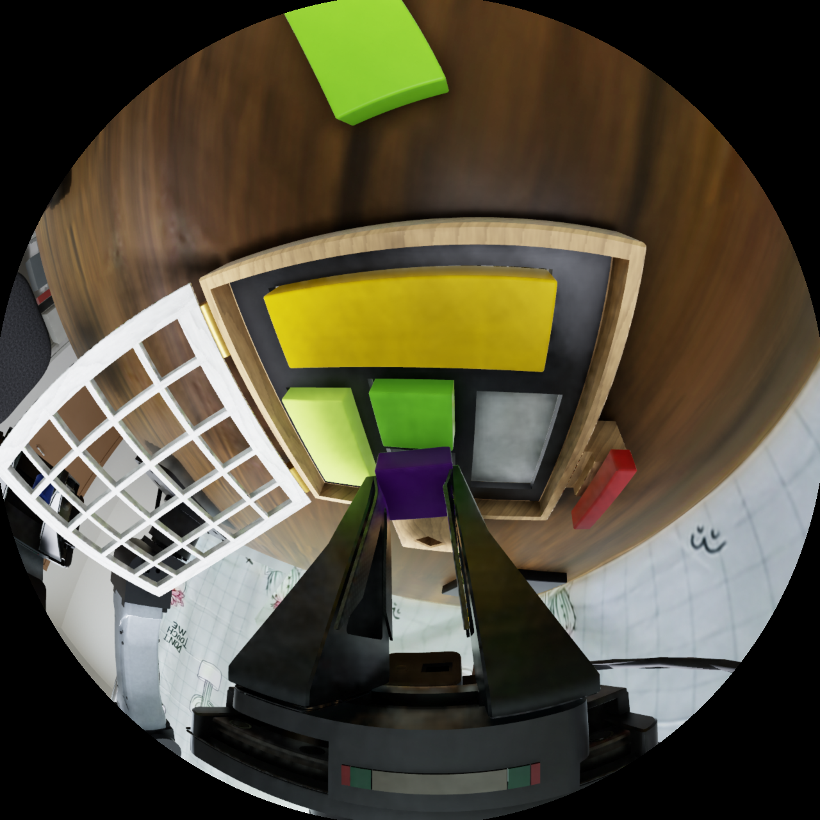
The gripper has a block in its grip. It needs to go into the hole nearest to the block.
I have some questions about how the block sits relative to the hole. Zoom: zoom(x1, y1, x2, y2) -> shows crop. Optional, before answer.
zoom(360, 380, 510, 530)
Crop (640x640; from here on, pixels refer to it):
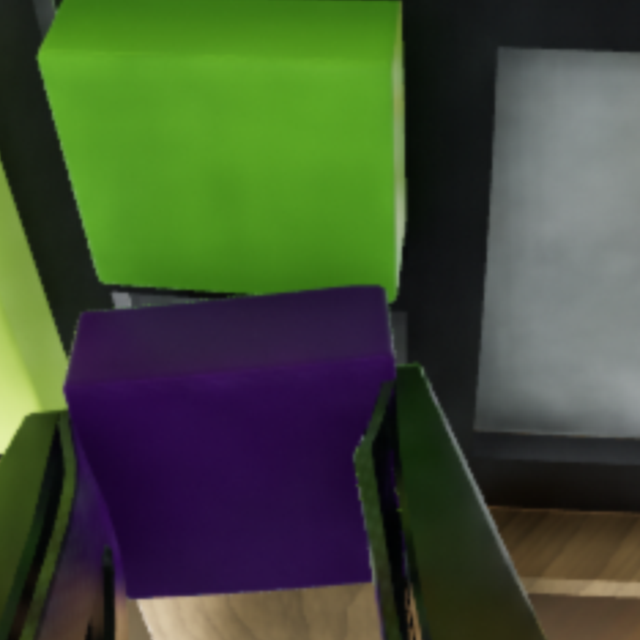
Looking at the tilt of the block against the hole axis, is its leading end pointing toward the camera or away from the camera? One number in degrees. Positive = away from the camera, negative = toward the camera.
16
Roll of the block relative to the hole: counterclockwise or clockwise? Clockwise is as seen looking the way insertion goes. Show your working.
Across its leading end, its midline runs from (108, 422) to (396, 396)
Matched to the hole, that would run from (106, 415) to (396, 403)
So it's rolled about 4° counterclockwise
Answer: counterclockwise
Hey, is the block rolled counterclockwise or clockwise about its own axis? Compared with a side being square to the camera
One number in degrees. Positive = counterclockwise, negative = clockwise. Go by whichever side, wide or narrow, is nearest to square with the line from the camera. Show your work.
Across its leading end, its midline runs from (108, 422) to (396, 396)
Square to the camera, that would run from (105, 405) to (395, 413)
So it's rolled about 9° counterclockwise
Answer: 9
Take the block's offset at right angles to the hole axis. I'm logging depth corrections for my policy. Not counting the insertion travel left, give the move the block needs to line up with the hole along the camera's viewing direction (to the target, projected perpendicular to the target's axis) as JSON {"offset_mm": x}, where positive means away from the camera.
{"offset_mm": 12.7}
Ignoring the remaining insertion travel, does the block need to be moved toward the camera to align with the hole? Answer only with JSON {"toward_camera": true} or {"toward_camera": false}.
{"toward_camera": false}
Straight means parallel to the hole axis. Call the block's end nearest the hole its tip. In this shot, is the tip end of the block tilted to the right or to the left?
It's tilted to the left.
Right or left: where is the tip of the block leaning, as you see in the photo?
left
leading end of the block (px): (250, 410)
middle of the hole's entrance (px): (268, 389)
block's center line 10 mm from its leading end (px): (248, 485)
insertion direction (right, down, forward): [0.19, -0.68, 0.71]
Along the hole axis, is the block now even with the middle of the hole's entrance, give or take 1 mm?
no
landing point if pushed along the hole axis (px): (269, 316)
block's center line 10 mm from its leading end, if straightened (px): (231, 502)
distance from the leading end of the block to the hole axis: 12.8 mm
